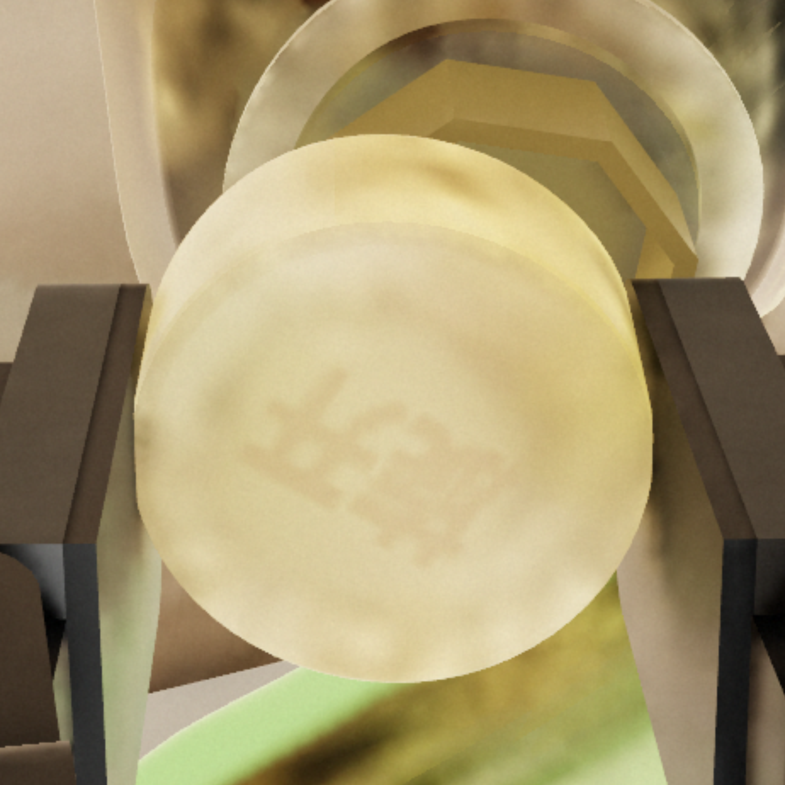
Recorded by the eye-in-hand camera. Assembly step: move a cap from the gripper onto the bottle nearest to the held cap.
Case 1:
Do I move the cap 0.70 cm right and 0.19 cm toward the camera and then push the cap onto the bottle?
No. Swing the cap's back end 4° away from the camera, pivoting on its leading end. Then make that move, and slide it straight on.
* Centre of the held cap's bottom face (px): [388, 357]
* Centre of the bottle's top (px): [497, 302]
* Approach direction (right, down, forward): [0.01, -0.37, 0.93]
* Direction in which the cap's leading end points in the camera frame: [-0.01, -0.31, 0.95]
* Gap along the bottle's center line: 0.21 cm
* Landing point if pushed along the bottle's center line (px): [388, 342]
